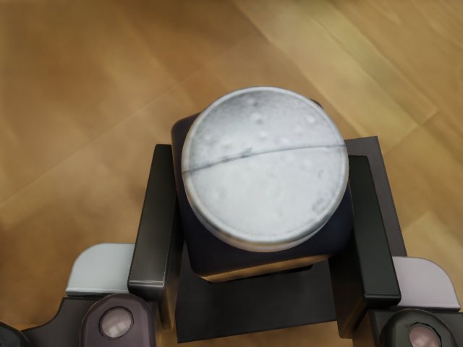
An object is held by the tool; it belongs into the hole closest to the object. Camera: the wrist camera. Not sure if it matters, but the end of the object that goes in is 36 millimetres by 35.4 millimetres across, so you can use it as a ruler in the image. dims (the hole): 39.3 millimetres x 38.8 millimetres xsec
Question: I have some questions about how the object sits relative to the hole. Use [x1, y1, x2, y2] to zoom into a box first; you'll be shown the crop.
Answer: [140, 97, 390, 347]
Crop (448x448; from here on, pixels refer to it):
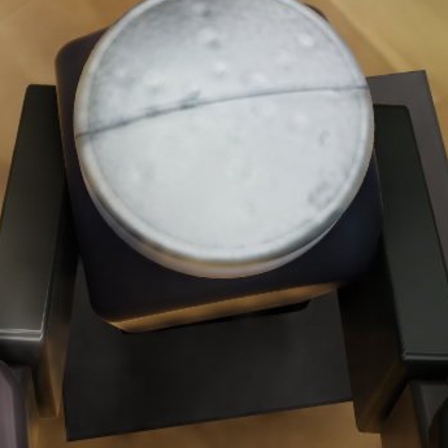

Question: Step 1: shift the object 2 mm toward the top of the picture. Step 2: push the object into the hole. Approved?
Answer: No. Roll the object 2.6 degrees clockwise, as seen from its back end. Then make that move, and push it straight in.

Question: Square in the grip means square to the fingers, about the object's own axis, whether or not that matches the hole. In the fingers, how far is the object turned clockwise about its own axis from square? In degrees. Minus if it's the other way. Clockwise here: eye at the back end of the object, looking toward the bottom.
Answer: -12.5

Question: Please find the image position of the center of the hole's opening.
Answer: (199, 225)

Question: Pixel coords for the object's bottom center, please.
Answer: (199, 221)

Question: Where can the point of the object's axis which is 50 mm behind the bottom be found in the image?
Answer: (223, 154)

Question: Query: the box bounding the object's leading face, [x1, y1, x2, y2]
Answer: [89, 116, 314, 336]

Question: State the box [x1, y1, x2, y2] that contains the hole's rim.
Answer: [92, 122, 313, 336]

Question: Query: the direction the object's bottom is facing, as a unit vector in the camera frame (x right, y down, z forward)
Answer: [-0.02, 0.27, 0.96]

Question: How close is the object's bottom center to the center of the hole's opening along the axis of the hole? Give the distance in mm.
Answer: Hard to tell from nearly end-on: roughly 4 to 20 mm. A look from the side would settle it.

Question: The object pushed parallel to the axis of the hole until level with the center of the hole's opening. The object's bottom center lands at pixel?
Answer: (196, 233)
